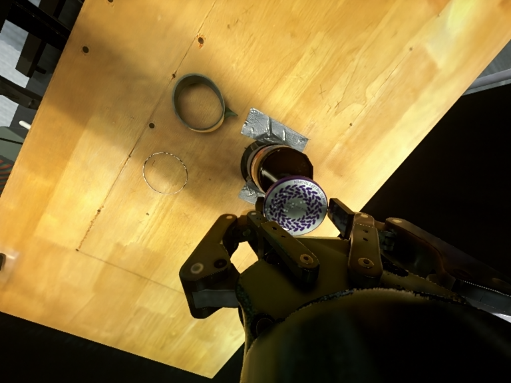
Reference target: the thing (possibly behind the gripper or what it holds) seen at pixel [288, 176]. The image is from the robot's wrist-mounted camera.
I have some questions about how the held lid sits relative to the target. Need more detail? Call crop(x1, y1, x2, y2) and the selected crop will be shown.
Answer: crop(170, 110, 350, 290)
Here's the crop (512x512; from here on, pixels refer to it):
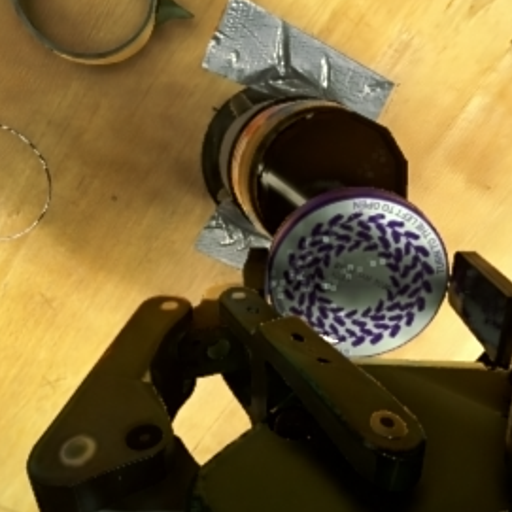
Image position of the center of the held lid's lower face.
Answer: (352, 272)
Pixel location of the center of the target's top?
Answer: (336, 189)
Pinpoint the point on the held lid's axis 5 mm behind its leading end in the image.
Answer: (355, 277)
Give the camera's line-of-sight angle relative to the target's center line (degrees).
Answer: 20 deg
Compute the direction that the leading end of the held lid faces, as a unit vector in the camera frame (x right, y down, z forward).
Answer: [0.07, -0.31, 0.95]
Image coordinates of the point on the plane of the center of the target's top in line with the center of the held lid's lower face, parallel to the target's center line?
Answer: (341, 260)
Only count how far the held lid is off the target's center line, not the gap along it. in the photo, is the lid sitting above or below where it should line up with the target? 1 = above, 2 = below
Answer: 2
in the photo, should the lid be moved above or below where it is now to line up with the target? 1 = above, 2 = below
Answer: 1
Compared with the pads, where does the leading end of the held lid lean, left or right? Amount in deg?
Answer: 0 deg
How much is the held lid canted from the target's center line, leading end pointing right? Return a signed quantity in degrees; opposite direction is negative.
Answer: 9
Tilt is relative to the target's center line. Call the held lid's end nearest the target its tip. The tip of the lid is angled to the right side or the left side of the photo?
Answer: It is angled to the right side.
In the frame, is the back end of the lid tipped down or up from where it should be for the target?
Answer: down
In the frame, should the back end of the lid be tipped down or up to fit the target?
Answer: up
